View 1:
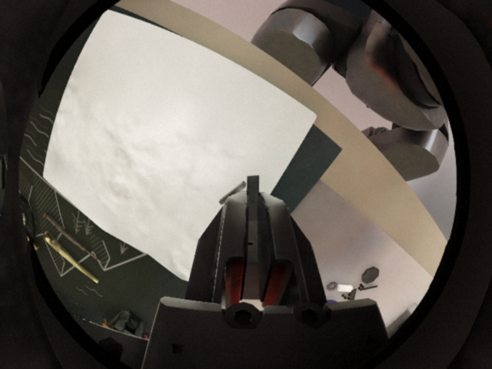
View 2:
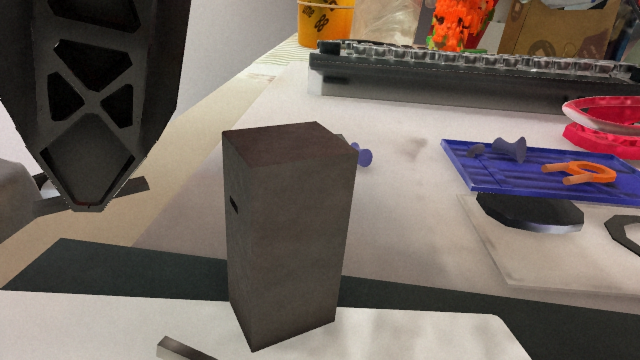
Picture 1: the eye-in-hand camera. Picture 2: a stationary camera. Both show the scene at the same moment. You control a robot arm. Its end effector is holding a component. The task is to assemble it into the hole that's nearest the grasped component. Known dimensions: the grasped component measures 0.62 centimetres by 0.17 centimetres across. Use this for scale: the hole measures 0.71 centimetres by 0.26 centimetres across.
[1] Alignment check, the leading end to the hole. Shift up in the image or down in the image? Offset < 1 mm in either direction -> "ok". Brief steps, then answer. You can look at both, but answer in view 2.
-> Leading end at (147, 182), hole at (233, 204)
Gap along the axis ≈ 20.5 mm
Pushed straight in, it lands at (229, 169)
Its miss has a component of 34.6 px up in the image
Scale that way ≈ 3.66 px/mm
Offset = 34.6 / 3.66 = 9.5 mm
Final answer: down

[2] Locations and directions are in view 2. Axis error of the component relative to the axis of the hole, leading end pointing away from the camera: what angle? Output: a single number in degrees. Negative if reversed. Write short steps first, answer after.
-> Leading end at (147, 182)
20 mm back along its center line: (51, 205)
If it were straight, that would be at (49, 197)
The difference has a component of 0.4 px away from the camera
At about 0.83 px/mm, that's 0.4 / 0.83 = 0.5 mm
Its rear end leans asin(0.5 / 20) = 1° that way, so its leading end points toward the camera
Final answer: -1

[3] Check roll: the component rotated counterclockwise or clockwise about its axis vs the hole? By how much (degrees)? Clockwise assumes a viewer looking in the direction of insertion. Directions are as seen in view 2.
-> counterclockwise, 7°

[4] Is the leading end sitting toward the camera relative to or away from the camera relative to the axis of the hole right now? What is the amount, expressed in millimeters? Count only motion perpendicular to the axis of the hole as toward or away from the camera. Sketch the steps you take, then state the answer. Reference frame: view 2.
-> View 2: leading end at (147, 182), hole at (233, 204)
View 1: leading end at (252, 220), hole at (246, 243)
Let g be the gap along the axis, d the offset away from view 2's camera, and s the offset downward in view 2
s ≈ -9.5 mm
In view 2 it looks 19.2 mm out along the axis: 0.97 g + 0.24 d + 0.01 s = 19.2
In view 1 it looks 2.6 mm across the axis (right is positive): 0.86 d - 0.5 s = 2.6
Solving: g = 20.5 mm, d = -2.5 mm
Final answer: toward, 2.5 mm

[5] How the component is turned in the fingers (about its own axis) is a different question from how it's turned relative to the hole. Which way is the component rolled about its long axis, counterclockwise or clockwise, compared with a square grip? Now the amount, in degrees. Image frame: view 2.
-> counterclockwise, 6°

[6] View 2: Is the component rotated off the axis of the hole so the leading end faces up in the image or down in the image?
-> up

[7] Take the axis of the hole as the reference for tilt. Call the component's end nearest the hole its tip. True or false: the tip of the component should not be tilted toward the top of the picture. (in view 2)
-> True
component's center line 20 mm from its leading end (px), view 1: (252, 182)
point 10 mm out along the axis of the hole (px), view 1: (247, 229)
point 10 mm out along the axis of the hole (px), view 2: (196, 211)
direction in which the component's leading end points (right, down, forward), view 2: [0.87, -0.26, 0.43]
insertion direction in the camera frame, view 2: [0.87, -0.16, 0.46]
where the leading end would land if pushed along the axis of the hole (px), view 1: (251, 253)

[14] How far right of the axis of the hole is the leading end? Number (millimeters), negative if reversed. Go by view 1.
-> 2.7

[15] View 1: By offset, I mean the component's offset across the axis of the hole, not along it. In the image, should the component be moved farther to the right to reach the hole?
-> No
